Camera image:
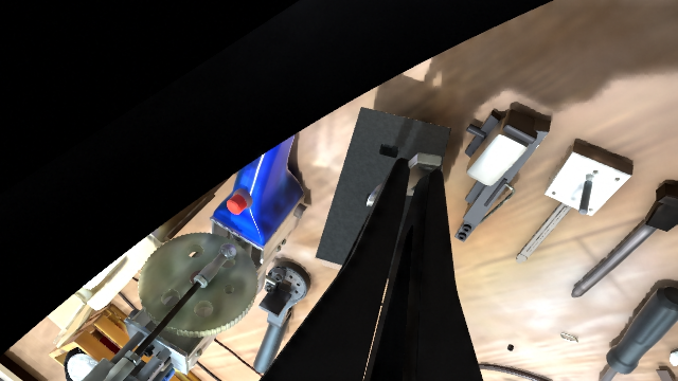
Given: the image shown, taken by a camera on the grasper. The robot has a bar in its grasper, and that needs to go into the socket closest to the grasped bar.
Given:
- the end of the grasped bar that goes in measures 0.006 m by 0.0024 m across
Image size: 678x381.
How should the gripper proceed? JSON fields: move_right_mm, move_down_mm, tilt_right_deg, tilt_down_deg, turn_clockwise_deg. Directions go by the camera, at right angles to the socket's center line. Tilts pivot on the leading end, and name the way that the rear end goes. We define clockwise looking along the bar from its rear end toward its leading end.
{"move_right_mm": 1.7, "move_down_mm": -4.3, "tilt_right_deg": -6, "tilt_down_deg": -8, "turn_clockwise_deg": 8}
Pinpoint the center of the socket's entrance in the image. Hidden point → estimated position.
(374,200)
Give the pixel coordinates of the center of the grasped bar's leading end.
(371,203)
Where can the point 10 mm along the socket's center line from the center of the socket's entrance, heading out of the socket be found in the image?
(374,196)
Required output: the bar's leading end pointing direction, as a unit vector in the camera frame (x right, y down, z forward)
[-0.03, 0.11, 0.99]
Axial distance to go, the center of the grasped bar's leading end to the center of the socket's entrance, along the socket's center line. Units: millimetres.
Can't tell exactly when looking along the axis: probably 0 to 22 mm. A look from the side would settle it.
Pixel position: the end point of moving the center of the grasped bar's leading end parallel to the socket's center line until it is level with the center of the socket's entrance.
(371,208)
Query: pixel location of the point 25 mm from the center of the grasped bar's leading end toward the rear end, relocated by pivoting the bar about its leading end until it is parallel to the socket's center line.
(371,190)
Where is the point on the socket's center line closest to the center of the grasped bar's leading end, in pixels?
(374,195)
